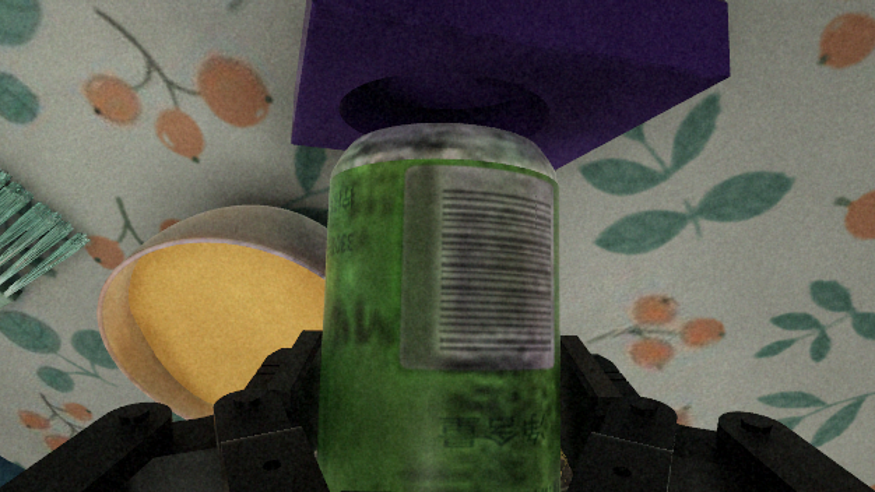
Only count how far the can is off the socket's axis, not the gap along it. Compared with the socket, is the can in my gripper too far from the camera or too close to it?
It's too close to the camera.

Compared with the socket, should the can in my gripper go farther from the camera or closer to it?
It should go farther from the camera.

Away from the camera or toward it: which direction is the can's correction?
Away from the camera.
